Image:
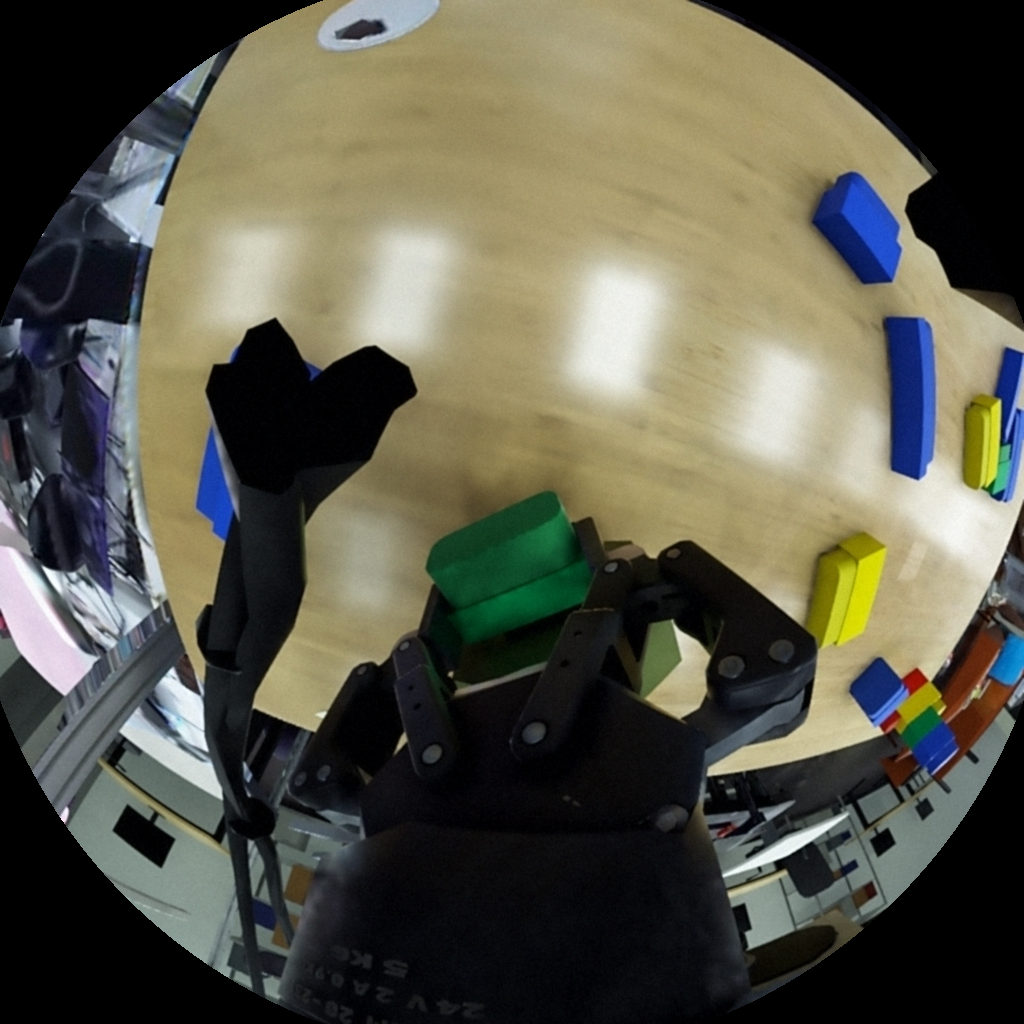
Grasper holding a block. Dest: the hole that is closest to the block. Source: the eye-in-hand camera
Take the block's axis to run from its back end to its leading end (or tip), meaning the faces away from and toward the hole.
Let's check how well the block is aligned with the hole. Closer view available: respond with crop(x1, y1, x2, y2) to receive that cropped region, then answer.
crop(390, 440, 670, 720)
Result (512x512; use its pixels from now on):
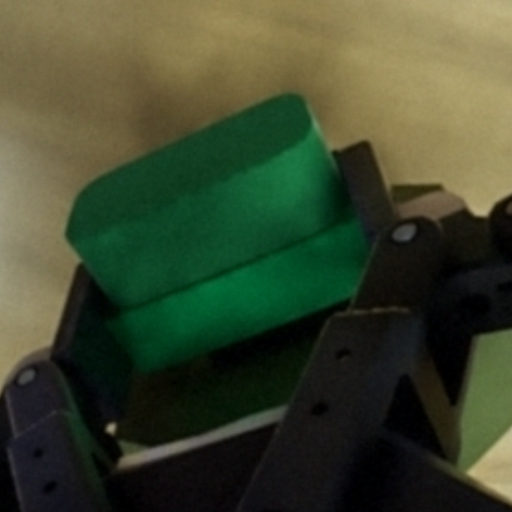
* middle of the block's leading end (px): [257, 289]
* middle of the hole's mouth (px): [291, 304]
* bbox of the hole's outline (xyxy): [172, 223, 427, 388]
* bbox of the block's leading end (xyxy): [141, 205, 392, 375]
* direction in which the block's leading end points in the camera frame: [0.44, 0.80, 0.40]
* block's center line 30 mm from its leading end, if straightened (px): [203, 191]
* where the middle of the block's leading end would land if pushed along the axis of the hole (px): [271, 314]
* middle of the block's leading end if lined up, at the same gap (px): [277, 278]
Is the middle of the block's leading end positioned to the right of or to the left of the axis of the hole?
left
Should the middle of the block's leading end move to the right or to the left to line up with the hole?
right
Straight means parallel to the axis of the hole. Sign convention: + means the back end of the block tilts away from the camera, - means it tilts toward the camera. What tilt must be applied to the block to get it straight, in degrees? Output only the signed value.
+4
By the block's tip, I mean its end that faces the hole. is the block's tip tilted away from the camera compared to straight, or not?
yes
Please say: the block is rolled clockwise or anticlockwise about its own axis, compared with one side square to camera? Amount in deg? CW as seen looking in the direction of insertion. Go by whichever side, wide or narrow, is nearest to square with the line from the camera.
clockwise, 16 degrees
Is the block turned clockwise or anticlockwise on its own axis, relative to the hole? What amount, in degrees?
anticlockwise, 1 degree
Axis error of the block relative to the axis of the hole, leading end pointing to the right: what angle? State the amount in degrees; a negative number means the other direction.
2
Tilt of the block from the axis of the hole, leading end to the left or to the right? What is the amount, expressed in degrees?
right, 2 degrees
